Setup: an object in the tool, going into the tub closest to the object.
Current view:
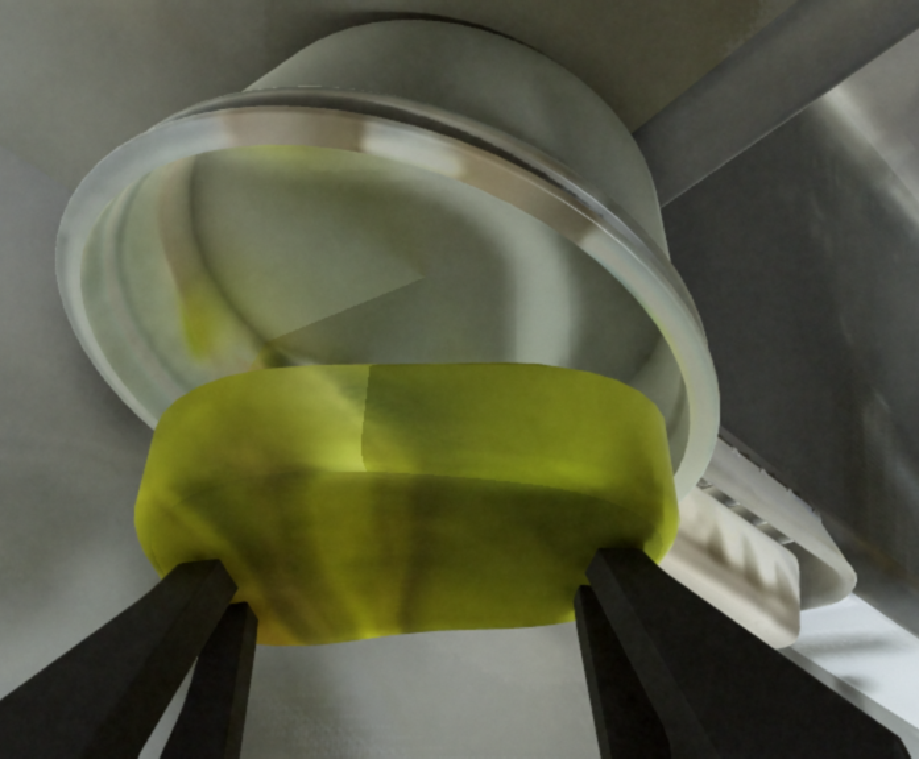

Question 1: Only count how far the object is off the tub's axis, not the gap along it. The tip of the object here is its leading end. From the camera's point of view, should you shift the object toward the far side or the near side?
The far side
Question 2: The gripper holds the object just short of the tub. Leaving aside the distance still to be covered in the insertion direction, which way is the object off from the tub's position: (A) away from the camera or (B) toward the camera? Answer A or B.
B
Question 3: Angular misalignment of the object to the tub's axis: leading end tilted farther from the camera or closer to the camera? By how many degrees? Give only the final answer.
Closer, 1°
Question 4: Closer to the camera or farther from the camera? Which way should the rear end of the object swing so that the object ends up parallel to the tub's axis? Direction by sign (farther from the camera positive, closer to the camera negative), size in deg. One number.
-1
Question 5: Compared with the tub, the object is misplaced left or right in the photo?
Right
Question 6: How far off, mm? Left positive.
-10 mm
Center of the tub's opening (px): [379, 399]
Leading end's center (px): [411, 480]
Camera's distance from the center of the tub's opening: 16.1 cm
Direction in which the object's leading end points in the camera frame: [-0.05, -0.83, 0.55]
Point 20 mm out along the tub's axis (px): [350, 484]
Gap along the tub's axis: 17 mm
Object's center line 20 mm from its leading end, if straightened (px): [383, 580]
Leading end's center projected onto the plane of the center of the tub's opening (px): [432, 405]
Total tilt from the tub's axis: 16°
